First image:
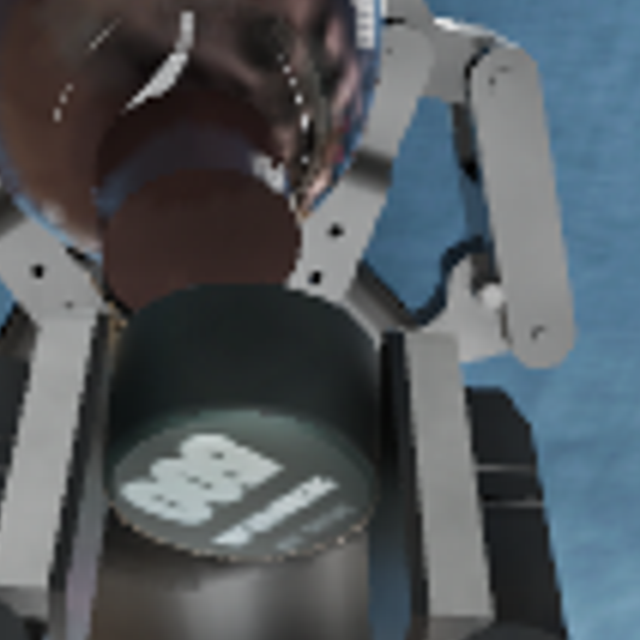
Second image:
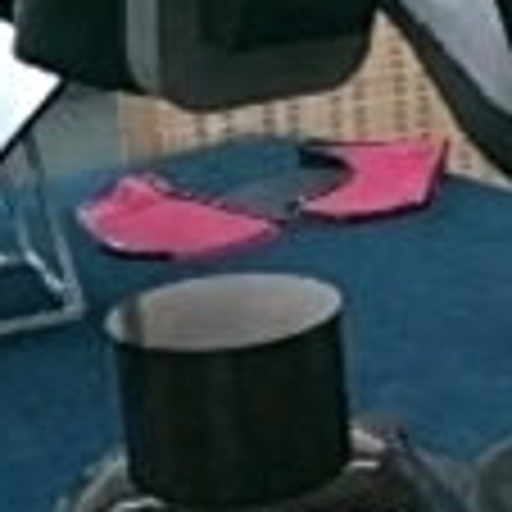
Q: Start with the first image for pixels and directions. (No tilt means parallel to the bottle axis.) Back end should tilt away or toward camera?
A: toward

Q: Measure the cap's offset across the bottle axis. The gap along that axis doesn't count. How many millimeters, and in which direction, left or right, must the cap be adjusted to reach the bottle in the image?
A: 2.5 mm, left

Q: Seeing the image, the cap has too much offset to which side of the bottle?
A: The right

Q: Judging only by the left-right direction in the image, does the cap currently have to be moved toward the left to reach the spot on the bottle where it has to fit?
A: Yes

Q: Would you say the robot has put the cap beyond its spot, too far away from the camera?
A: No

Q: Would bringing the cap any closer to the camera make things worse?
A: Yes

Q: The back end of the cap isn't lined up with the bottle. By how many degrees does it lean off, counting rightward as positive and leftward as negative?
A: -11°

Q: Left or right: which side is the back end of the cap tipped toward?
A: Left
